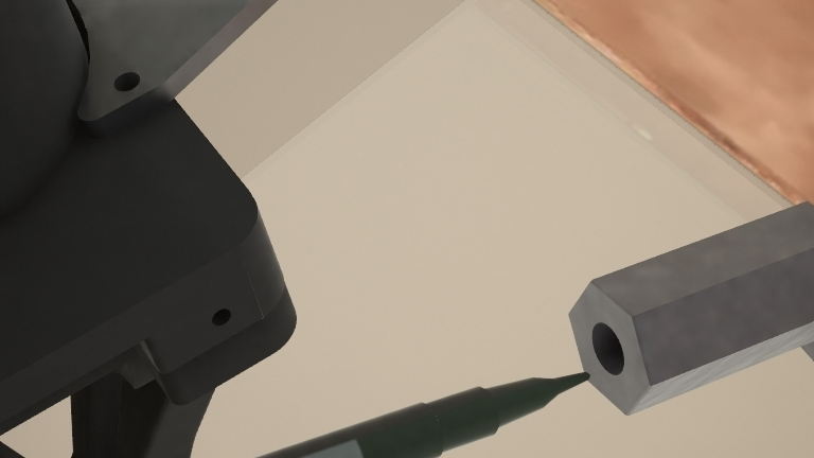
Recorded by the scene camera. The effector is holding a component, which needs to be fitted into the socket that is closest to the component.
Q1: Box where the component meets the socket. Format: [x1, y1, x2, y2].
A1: [390, 148, 700, 458]
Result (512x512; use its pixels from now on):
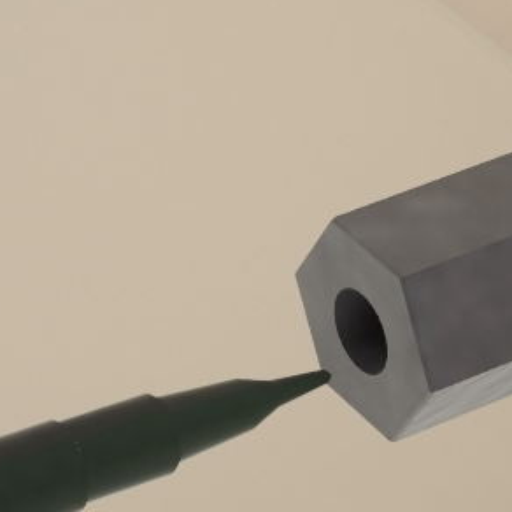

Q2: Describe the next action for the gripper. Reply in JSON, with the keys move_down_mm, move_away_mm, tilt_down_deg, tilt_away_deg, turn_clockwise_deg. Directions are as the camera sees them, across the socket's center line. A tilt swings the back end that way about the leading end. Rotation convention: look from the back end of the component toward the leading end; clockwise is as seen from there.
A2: {"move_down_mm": -3.2, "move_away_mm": 2.5, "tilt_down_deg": 2, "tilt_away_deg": 2, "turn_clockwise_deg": 0}

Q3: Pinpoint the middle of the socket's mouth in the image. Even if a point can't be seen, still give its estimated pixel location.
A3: (360, 331)

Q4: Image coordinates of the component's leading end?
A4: (332, 373)

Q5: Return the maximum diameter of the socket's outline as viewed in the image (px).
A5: 92

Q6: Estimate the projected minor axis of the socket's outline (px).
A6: 44

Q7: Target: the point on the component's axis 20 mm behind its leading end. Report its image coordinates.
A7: (179, 426)

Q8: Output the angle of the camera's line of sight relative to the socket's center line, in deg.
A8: 61

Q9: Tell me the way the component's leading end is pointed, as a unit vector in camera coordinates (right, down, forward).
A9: [0.86, -0.25, 0.44]

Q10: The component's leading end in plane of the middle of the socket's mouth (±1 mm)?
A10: no

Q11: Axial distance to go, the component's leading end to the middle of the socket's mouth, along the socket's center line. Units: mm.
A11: 6.6 mm

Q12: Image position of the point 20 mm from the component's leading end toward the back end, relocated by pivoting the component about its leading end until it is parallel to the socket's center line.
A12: (179, 433)

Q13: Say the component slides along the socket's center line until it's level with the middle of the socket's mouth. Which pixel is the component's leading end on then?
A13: (381, 354)
